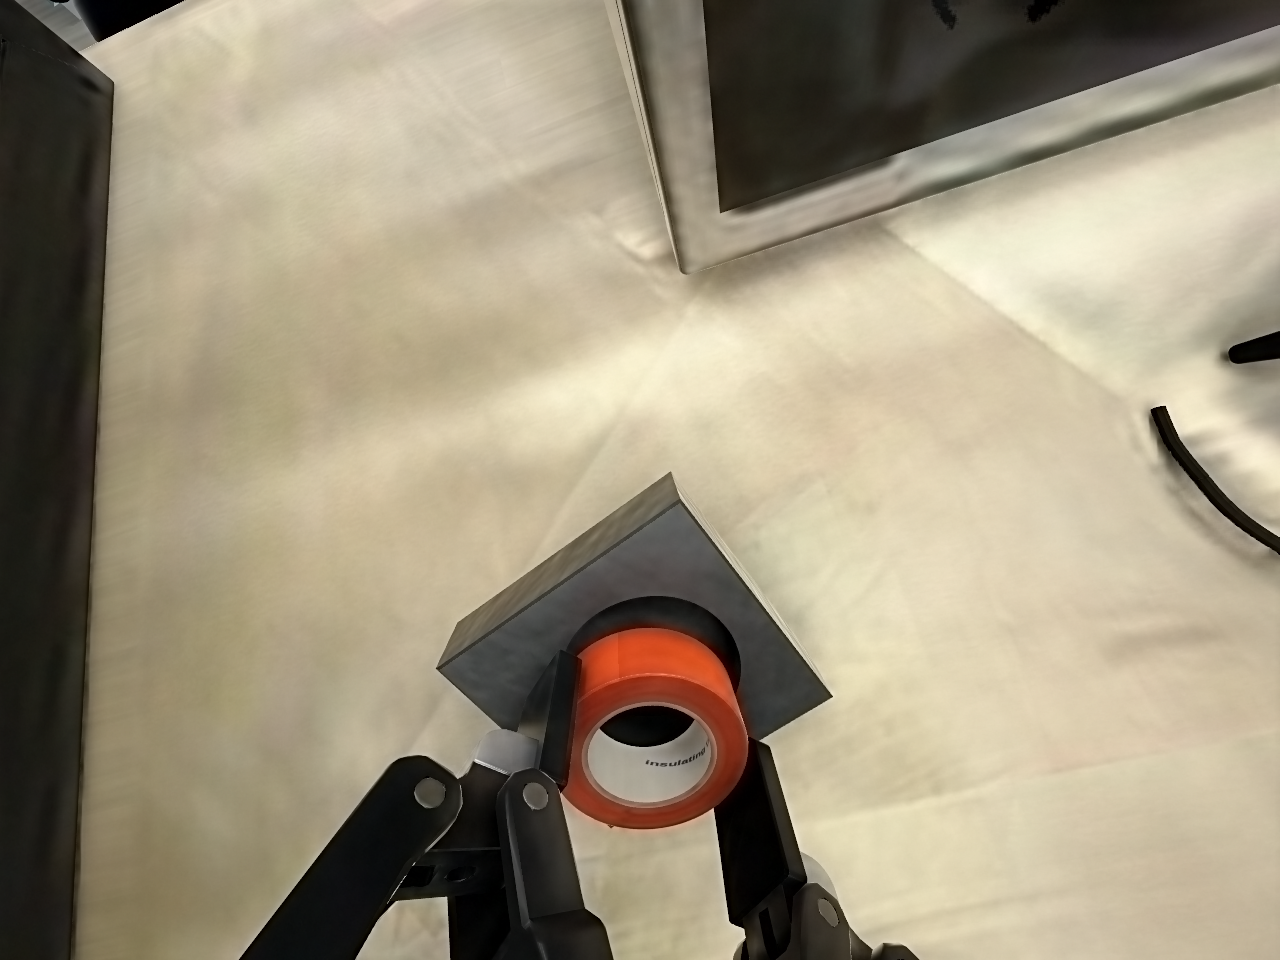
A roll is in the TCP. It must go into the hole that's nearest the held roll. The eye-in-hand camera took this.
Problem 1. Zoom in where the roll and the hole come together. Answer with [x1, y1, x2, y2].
[410, 540, 770, 900]
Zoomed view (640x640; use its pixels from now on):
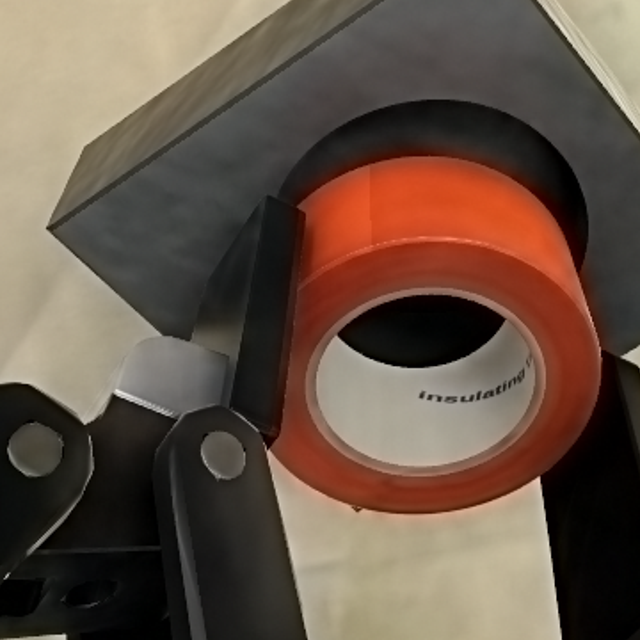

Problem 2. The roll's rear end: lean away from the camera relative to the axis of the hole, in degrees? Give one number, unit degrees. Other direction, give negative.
0

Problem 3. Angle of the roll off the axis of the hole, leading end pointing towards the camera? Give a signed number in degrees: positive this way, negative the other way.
0

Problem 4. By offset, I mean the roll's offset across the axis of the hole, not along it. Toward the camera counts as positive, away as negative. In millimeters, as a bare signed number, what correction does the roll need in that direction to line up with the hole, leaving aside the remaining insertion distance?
6.6

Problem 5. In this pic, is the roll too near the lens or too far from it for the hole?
Too far

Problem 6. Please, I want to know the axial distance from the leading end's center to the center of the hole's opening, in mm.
3.9 mm

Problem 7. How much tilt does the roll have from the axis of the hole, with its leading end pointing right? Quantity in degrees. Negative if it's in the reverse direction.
-1

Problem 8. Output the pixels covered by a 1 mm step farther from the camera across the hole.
4.9

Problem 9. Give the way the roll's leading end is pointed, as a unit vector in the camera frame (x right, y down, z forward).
[-0.06, -0.32, 0.94]

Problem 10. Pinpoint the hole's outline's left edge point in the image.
(269, 256)

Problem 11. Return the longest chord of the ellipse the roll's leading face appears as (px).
315 px

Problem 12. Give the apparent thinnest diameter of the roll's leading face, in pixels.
253 px

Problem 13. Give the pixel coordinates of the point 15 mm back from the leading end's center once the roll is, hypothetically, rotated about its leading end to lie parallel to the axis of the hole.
(423, 362)

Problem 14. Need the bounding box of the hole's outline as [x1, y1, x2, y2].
[269, 100, 588, 363]

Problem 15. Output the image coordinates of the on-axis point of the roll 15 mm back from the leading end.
(424, 362)

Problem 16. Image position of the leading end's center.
(417, 290)

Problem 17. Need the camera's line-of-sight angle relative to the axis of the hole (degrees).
40°

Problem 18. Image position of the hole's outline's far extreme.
(442, 364)

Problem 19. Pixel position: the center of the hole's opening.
(430, 240)

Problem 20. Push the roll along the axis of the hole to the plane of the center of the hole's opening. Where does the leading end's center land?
(416, 273)
